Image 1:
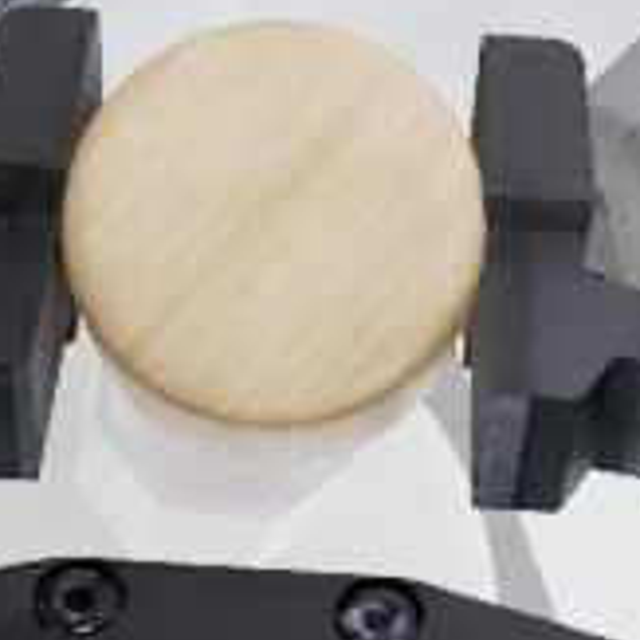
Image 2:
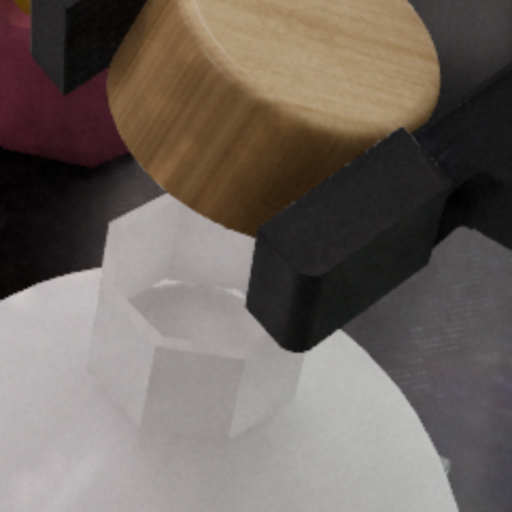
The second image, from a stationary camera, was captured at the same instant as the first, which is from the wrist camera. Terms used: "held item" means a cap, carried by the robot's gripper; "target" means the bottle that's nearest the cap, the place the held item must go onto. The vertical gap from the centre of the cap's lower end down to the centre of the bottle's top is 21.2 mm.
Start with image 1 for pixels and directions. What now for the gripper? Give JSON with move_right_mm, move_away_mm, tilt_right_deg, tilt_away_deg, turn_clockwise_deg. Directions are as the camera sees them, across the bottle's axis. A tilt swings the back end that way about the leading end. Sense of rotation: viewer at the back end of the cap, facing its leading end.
{"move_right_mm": -0.1, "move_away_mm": 0.2, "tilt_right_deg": 6, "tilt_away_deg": 17, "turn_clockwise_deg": 0}
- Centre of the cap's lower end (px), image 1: [276, 273]
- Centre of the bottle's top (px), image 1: [230, 389]
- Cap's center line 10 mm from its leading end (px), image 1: [275, 237]
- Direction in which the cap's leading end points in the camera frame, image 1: [-0.03, 0.36, 0.93]
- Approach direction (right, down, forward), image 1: [-0.21, 0.56, 0.80]
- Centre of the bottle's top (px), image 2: [210, 271]
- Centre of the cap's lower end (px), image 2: [239, 132]
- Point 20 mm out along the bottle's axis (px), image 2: [236, 141]
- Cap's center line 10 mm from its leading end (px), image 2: [283, 65]
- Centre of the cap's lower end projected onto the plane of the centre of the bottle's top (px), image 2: [211, 270]
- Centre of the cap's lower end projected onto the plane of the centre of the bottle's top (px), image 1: [231, 392]
